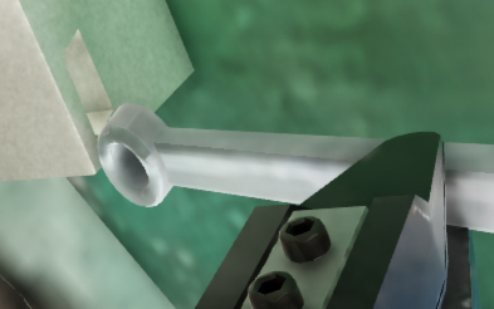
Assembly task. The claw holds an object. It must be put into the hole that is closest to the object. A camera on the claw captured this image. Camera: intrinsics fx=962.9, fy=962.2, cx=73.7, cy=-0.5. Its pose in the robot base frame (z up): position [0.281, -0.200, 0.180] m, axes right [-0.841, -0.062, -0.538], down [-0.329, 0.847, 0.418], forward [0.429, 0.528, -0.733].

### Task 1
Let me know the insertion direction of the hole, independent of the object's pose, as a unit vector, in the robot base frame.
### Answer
[0.85, 0.53, 0.00]
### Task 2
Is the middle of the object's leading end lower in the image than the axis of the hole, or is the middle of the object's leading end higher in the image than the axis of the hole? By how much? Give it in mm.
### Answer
15.2 mm lower
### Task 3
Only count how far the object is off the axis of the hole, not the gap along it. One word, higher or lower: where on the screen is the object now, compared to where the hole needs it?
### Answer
lower
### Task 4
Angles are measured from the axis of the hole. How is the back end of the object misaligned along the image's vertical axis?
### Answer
Tilted down
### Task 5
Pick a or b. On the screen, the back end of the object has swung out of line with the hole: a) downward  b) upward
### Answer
a
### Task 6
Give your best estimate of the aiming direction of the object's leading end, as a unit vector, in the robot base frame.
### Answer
[0.82, 0.51, -0.25]
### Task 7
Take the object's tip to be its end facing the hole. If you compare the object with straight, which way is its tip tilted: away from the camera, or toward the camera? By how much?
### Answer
Away from the camera, 13 degrees
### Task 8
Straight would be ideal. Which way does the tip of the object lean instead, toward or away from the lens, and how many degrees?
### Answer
Away from the lens, 13°
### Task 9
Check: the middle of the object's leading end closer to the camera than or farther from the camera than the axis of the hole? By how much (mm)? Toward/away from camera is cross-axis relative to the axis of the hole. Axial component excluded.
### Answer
1.7 mm farther
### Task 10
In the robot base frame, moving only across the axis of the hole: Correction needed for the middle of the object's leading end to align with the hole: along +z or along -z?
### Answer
-z
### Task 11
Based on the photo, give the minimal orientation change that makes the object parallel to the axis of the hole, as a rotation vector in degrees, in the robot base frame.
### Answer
[8, -12, 0]
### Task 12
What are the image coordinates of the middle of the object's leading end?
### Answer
(108, 154)
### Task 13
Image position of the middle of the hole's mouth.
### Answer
(87, 83)
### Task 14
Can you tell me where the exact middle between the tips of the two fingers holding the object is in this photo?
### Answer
(433, 163)
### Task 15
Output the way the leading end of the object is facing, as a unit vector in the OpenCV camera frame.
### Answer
[-0.59, 0.06, 0.80]
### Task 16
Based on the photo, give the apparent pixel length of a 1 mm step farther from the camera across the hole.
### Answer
3.1
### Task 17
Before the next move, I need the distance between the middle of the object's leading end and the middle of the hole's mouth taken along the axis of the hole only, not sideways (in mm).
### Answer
2.1
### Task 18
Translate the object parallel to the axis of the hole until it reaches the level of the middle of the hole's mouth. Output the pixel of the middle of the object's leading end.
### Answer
(101, 155)
